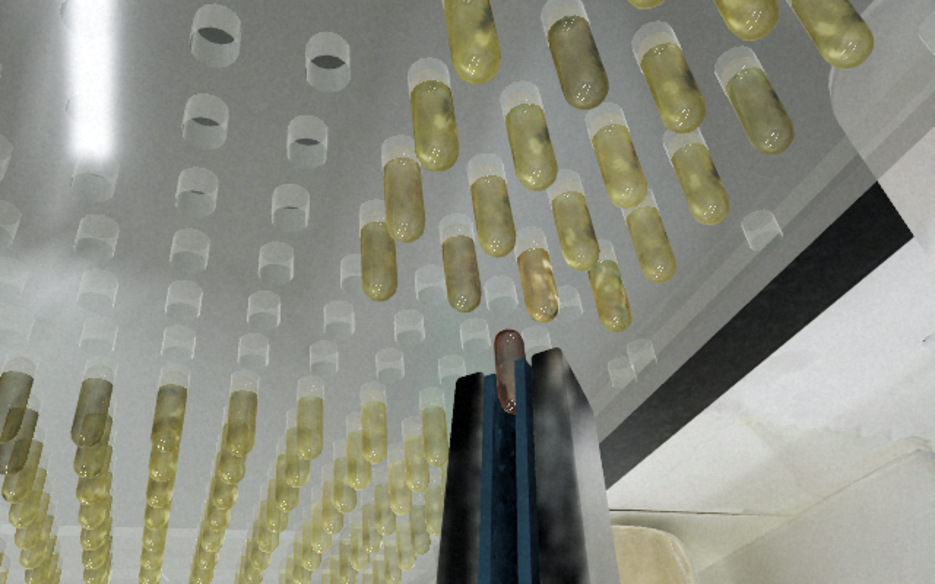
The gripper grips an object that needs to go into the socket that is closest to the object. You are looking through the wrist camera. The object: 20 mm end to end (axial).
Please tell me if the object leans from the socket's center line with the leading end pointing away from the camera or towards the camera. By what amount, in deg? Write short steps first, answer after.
If it were straight, the object would be seen about 57° from end-on
It's seen about 49° from end-on
Its back end leans 57 - 49 = 8° towards the camera, so its leading end points away from the camera
=> Away, 8°

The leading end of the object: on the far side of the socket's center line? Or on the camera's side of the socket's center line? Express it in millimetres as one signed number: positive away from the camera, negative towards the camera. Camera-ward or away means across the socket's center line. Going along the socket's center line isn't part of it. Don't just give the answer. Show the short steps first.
Leading end at (507,332), socket at (502,305)
Gap along the axis ≈ 5.8 mm
Pushed straight in, it lands at (503,309)
Its miss has a component of 4.2 px away from the camera
Scale that way ≈ 2.78 px/mm
Offset = 4.2 / 2.78 = 1.5 mm
=> 1.5

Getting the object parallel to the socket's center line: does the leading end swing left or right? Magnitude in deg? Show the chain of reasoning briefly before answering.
Leading end at (507,332)
10 mm back along its center line: (511,370)
If it were straight, that would be at (514,374)
The difference has a component of 2.4 px left
At about 5.13 px/mm, that's 2.4 / 5.13 = 0.5 mm
Its back end leans asin(0.5 / 10) = 3° that way, so its leading end points right
=> Left, 3°

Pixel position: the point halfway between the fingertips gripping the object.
(525,396)

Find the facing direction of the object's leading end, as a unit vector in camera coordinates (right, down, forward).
[-0.04, -0.71, 0.70]
